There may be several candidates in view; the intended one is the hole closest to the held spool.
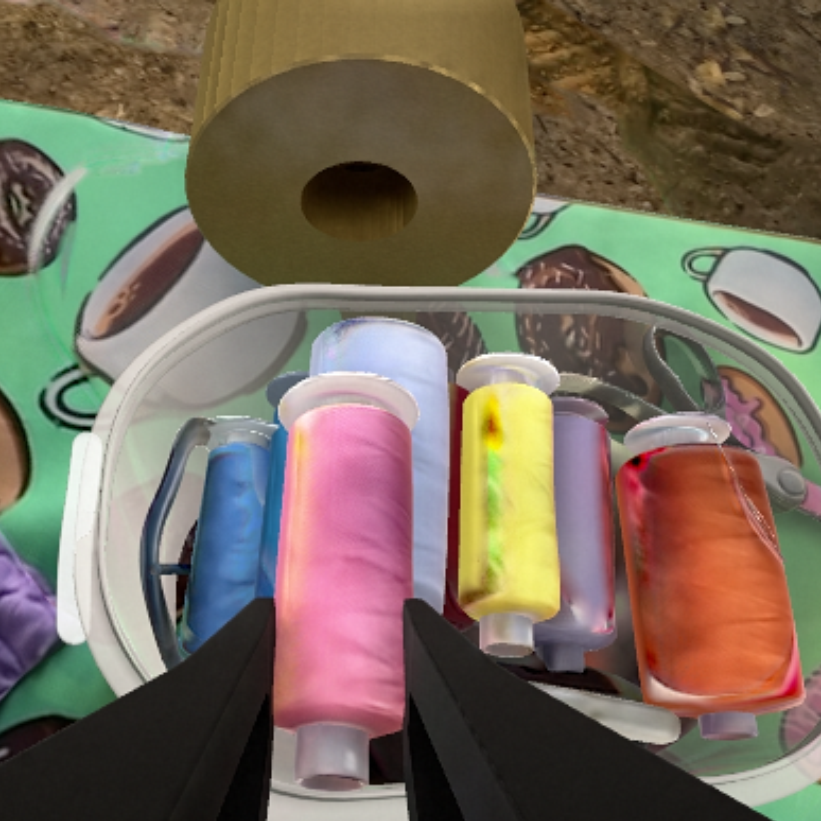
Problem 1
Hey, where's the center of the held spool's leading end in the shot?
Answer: [348, 410]

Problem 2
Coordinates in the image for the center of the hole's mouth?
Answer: [358, 203]

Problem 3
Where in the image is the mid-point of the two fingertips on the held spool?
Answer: [338, 633]

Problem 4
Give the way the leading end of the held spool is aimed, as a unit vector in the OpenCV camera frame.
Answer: [0.05, -0.85, 0.53]

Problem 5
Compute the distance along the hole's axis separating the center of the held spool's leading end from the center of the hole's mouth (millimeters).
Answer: 64.0 mm

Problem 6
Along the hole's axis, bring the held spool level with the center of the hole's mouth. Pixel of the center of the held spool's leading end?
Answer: [357, 146]

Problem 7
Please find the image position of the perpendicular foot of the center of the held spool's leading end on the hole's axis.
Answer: [350, 454]

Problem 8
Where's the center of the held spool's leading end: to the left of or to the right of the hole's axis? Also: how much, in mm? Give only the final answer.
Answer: Left, 0.7 mm

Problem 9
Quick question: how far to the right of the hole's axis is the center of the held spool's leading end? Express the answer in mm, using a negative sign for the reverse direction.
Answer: -0.7

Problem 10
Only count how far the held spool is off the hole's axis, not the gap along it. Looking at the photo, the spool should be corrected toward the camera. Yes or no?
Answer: No

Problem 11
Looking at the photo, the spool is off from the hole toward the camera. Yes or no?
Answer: Yes

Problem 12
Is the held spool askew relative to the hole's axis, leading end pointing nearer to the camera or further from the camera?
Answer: Further

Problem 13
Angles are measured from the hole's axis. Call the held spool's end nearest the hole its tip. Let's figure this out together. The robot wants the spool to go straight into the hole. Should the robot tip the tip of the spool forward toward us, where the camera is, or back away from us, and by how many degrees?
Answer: Forward toward us, 5 degrees.
